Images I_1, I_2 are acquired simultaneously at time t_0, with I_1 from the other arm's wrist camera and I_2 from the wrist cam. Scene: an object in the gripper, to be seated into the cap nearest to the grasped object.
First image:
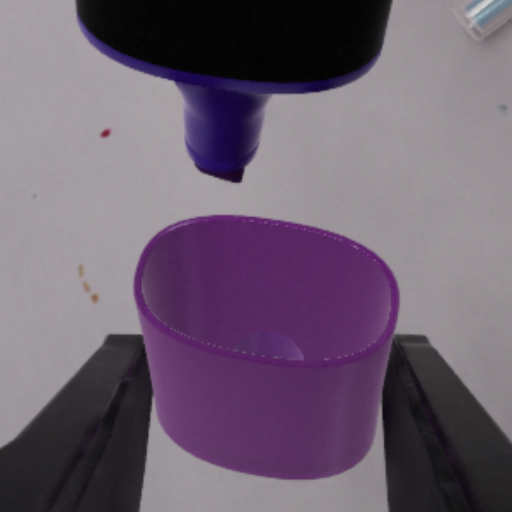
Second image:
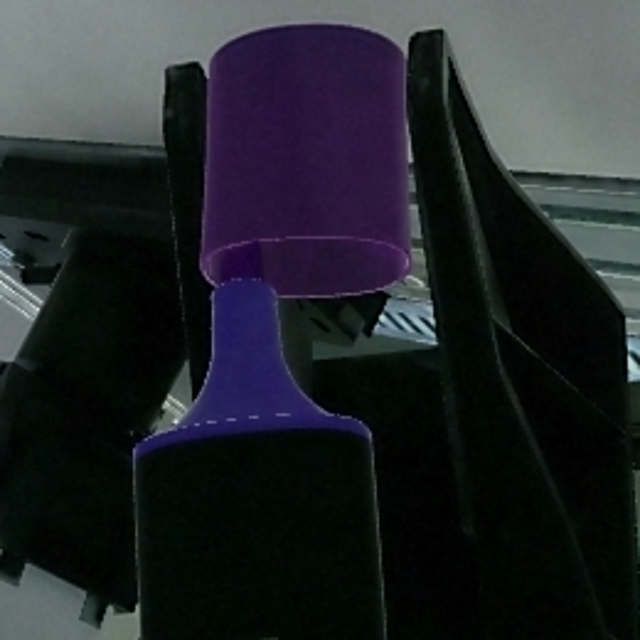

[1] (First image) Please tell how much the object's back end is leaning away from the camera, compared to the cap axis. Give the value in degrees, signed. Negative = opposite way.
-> -1
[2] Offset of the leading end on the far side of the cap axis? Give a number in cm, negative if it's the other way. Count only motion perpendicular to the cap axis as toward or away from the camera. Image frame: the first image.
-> 1.20
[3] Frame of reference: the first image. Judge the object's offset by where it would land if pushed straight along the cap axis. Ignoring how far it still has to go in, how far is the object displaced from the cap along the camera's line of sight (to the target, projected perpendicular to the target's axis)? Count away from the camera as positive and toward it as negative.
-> +12.0 mm
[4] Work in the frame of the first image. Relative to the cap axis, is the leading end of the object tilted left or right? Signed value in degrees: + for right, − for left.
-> -4
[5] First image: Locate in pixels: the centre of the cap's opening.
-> (266, 287)
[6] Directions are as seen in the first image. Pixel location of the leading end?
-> (220, 177)
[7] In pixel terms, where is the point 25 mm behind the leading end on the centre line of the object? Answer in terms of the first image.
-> (231, 23)
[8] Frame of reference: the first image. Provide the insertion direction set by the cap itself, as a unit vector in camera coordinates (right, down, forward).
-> [0.00, 0.64, 0.77]
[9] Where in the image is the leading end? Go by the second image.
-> (241, 243)
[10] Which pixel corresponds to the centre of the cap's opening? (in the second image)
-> (306, 268)
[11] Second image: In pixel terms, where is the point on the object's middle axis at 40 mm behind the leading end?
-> (259, 562)
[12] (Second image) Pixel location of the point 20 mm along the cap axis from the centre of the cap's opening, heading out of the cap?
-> (304, 414)
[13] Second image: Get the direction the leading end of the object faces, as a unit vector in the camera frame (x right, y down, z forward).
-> [-0.06, -0.96, 0.27]
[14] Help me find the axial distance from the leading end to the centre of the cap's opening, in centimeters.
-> 0.22 cm
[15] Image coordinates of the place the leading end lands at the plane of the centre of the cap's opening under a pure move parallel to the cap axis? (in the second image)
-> (241, 227)
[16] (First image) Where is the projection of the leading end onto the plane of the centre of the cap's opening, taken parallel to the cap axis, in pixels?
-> (220, 189)
